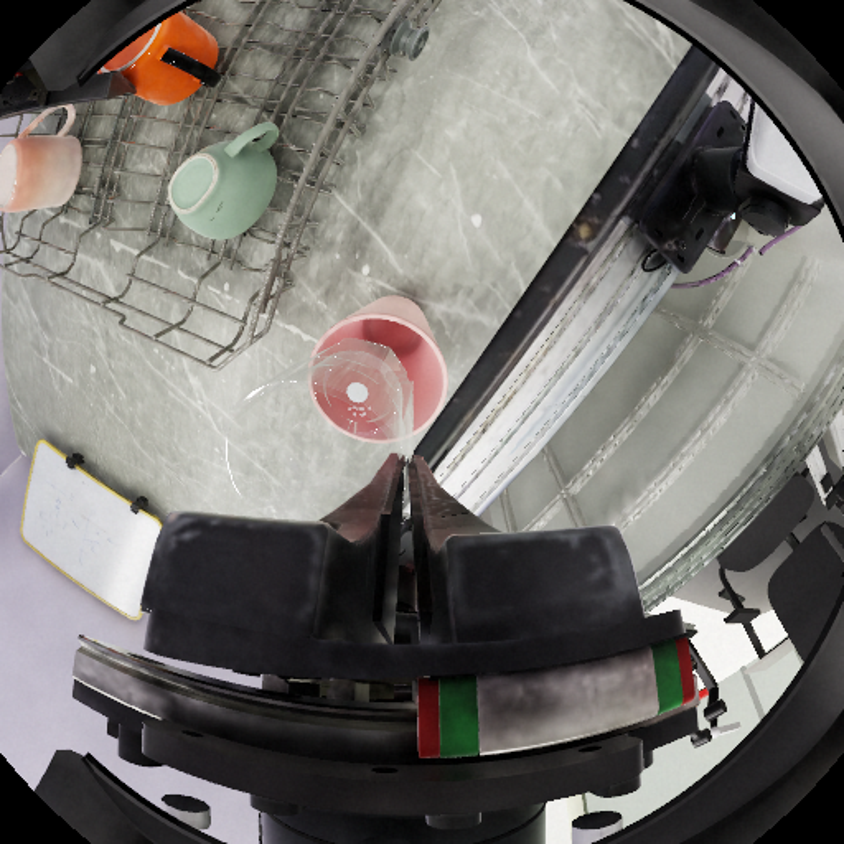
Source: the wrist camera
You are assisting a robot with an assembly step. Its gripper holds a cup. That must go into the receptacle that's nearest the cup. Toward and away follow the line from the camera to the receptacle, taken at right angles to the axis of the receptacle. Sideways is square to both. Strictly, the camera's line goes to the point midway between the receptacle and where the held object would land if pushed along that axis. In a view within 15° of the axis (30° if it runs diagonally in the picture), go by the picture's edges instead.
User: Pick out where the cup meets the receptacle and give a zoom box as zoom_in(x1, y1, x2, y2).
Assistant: zoom_in(240, 240, 540, 540)
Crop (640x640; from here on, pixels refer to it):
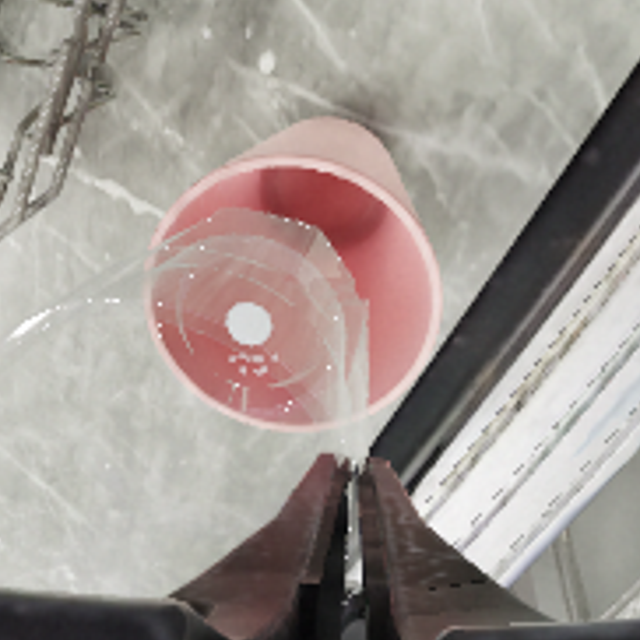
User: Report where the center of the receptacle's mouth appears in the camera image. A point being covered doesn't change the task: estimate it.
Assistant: (288, 305)
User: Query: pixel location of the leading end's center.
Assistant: (254, 315)
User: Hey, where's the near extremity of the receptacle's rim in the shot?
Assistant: (336, 174)
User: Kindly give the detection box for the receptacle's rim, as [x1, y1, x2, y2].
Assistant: [152, 166, 432, 425]
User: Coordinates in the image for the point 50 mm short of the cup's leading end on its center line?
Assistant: (204, 400)
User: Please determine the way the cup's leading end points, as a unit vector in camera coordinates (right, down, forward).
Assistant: [0.08, -0.47, 0.88]
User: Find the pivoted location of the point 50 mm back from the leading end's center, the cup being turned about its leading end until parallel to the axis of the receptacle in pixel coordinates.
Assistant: (219, 408)
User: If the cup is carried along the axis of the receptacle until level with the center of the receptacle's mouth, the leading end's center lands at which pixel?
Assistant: (255, 310)
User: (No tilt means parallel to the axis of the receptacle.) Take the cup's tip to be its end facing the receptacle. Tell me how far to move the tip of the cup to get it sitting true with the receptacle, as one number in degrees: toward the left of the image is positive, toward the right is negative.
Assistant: 4°
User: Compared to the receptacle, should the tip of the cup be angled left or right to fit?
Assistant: Left.
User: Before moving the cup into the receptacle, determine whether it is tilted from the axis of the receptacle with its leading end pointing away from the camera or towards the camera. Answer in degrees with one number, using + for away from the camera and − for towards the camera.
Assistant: 1
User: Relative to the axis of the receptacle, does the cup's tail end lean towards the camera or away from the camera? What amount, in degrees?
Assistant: Towards, 1°
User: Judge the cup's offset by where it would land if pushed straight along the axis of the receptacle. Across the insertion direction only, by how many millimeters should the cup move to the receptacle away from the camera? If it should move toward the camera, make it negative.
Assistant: -5.1 mm
